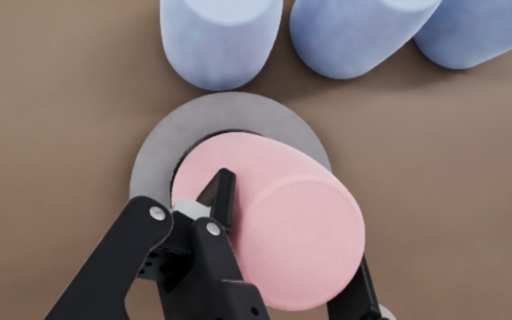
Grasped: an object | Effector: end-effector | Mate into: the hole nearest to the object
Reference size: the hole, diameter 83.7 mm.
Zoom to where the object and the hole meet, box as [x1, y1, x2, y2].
[70, 40, 350, 320]
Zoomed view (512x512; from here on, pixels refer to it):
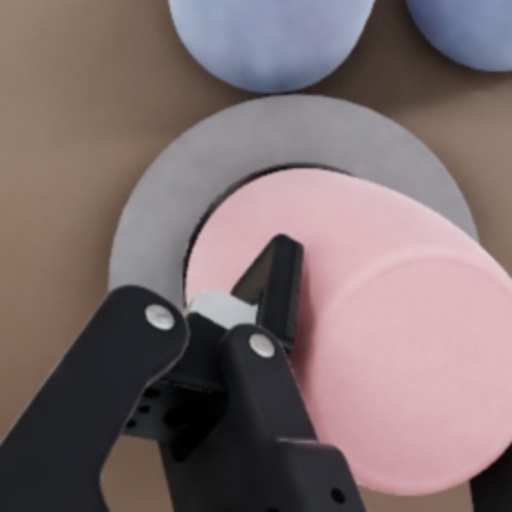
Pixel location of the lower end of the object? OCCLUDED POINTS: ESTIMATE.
(304, 285)
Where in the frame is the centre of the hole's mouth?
(302, 281)
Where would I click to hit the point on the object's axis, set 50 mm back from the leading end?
(349, 317)
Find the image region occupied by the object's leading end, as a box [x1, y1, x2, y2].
[185, 168, 413, 400]
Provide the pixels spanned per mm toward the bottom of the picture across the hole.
2.9
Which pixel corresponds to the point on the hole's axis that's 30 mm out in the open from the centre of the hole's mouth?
(311, 286)
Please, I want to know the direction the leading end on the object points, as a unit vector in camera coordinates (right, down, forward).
[-0.29, -0.09, 0.95]
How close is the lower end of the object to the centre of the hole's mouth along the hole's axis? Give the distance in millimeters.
Hard to tell when looking along the axis: about 0 to 26 mm. A look from the side would settle it.
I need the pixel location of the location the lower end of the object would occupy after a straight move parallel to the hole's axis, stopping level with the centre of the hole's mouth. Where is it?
(300, 283)
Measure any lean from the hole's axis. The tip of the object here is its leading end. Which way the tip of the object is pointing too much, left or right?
It points too much to the left.
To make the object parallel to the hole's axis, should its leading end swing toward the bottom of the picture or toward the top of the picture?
Down
